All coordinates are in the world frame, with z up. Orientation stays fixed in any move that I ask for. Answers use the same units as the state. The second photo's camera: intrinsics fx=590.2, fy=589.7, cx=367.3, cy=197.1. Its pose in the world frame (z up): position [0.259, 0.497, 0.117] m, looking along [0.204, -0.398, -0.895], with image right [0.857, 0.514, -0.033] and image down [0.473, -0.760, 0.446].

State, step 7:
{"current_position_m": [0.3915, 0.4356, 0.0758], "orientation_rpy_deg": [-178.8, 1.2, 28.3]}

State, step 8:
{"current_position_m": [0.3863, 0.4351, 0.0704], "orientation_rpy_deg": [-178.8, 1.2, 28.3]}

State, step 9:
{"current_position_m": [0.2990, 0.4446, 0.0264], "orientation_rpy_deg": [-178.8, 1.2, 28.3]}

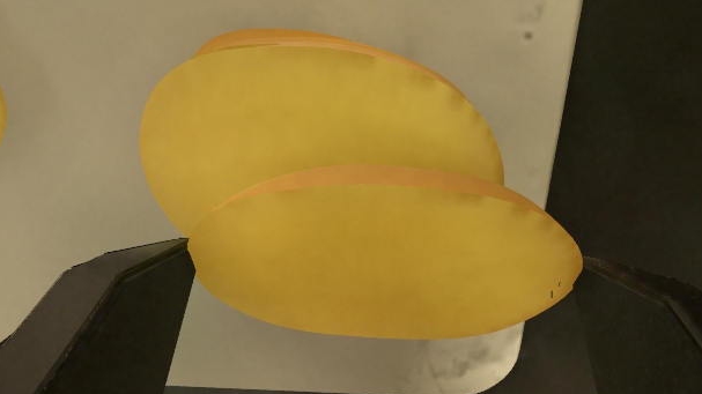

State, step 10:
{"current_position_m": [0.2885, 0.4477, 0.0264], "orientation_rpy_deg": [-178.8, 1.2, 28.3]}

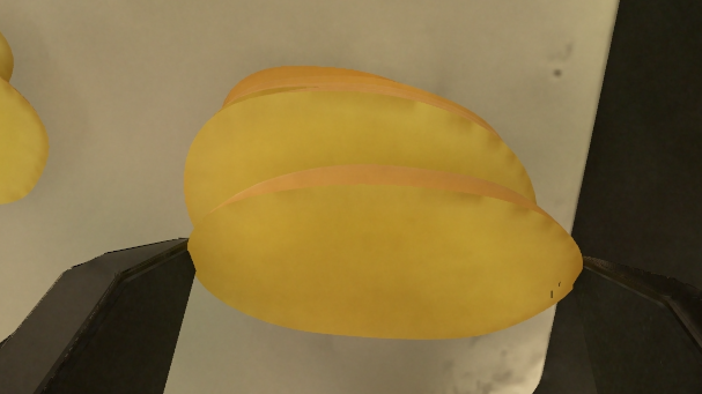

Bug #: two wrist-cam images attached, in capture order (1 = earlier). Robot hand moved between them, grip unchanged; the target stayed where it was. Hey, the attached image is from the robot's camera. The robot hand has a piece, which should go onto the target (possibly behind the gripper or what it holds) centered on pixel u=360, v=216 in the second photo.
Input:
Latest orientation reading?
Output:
[-178.8, 1.2, 28.3]
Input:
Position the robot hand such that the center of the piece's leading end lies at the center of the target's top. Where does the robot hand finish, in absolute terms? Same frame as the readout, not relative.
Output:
[0.2844, 0.4446, 0.0130]
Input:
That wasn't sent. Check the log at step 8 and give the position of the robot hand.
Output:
[0.3863, 0.4351, 0.0704]
